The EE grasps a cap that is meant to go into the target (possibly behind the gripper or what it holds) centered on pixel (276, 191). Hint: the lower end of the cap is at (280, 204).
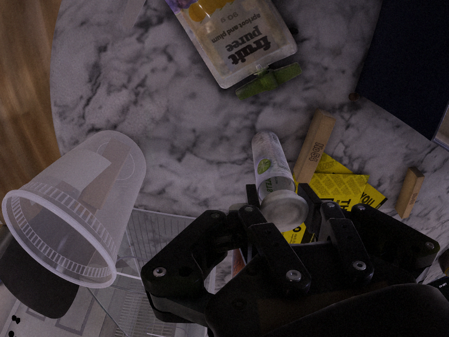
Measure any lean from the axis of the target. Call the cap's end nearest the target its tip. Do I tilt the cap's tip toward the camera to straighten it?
No.
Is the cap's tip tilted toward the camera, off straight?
Yes.
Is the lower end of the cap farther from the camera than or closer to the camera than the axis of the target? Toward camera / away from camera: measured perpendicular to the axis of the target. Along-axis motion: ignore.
closer
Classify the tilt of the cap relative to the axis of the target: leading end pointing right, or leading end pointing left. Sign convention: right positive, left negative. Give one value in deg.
-1
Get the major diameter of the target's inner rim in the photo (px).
36
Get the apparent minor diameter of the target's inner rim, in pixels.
28
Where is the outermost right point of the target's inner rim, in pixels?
(294, 186)
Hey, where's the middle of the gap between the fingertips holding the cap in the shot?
(275, 195)
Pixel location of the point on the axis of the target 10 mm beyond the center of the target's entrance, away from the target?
(278, 199)
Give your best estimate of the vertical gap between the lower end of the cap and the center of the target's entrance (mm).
19.1
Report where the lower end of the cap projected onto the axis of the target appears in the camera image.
(280, 208)
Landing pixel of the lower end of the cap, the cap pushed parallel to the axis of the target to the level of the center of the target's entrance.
(276, 187)
